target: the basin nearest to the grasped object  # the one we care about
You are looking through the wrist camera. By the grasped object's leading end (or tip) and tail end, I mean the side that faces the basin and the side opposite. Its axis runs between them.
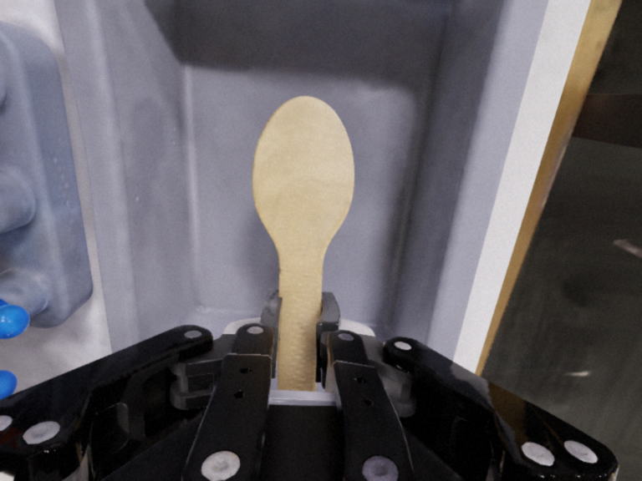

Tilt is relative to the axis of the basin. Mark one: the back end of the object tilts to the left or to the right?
right
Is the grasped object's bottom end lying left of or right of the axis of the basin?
right
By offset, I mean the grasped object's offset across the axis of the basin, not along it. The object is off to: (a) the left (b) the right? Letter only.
b
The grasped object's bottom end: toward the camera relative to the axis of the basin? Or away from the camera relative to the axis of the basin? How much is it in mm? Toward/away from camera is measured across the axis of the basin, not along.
away, 24.7 mm
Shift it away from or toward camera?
Toward
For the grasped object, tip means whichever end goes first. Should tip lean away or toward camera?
toward
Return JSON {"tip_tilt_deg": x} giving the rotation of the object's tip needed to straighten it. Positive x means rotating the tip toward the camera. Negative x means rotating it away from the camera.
{"tip_tilt_deg": 11}
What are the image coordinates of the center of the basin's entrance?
(284, 213)
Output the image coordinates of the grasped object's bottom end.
(304, 290)
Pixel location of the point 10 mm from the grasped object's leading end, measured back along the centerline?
(304, 299)
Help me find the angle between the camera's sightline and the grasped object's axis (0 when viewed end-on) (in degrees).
20°
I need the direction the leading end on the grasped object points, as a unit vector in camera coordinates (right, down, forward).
[-0.04, -0.20, 0.98]
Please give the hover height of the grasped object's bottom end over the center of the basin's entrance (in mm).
20.2 mm
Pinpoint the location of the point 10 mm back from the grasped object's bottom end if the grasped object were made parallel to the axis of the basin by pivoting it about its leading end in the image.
(302, 302)
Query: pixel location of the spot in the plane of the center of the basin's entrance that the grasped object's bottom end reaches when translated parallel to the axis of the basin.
(307, 270)
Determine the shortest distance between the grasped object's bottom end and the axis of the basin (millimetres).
30.7 mm
